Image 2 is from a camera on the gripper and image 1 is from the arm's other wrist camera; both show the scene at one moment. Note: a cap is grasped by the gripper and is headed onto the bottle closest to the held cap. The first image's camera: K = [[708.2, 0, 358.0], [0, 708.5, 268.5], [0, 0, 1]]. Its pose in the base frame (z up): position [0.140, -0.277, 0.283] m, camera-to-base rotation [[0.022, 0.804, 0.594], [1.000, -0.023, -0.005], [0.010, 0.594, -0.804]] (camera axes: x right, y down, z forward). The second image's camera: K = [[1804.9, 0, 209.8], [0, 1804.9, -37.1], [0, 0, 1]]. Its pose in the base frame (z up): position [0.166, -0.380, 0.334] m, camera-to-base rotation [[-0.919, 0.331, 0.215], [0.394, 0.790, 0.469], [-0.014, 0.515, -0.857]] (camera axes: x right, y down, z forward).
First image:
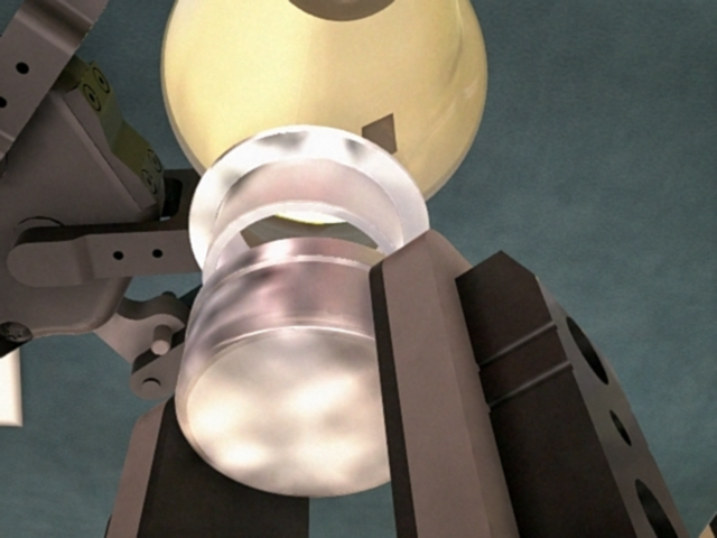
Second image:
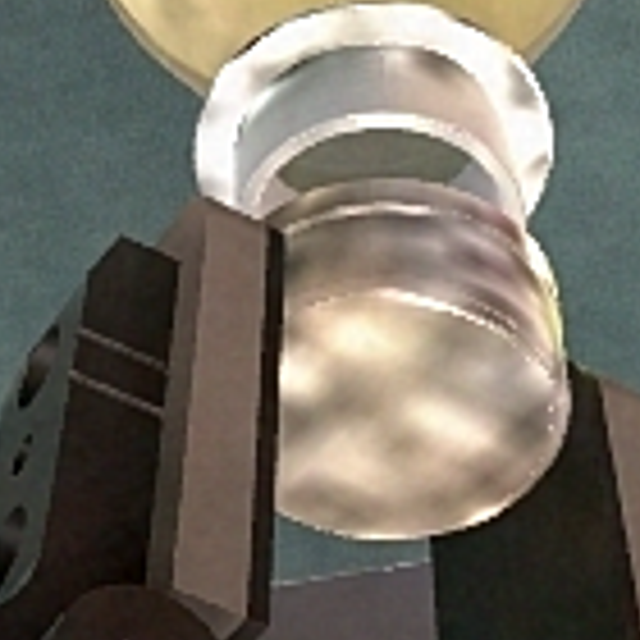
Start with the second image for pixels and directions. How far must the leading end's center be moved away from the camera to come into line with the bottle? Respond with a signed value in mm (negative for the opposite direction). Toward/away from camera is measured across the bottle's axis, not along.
-1.7
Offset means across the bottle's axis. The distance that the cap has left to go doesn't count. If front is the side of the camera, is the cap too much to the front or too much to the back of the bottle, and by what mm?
Too much to the back, 1.7 mm.
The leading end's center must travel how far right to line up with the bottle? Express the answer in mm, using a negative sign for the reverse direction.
0.4
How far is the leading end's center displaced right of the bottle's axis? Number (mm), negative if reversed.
-0.4
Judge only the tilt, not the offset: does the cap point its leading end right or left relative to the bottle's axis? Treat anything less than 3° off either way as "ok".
ok
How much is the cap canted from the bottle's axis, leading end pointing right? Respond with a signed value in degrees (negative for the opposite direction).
1
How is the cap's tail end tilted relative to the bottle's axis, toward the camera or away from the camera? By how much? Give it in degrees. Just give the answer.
0°
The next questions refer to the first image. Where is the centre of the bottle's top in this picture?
[304, 289]
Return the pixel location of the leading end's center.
[315, 336]
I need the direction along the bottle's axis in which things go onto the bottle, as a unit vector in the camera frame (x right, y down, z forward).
[-0.01, -0.59, 0.80]
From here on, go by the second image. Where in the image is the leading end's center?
[383, 312]
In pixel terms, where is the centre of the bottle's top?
[380, 234]
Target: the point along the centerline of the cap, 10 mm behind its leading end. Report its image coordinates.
[389, 401]
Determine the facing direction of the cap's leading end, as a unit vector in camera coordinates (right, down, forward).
[0.04, -0.52, 0.85]
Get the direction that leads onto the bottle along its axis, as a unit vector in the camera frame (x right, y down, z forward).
[0.01, -0.52, 0.86]
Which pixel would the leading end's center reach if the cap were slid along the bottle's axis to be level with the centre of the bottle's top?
[377, 250]
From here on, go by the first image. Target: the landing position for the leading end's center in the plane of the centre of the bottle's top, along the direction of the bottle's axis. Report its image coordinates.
[317, 294]
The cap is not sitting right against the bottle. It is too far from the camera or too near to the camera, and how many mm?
Too far from the camera, by 0.6 mm.
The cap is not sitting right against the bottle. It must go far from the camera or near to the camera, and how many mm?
Near to the camera, by 0.6 mm.
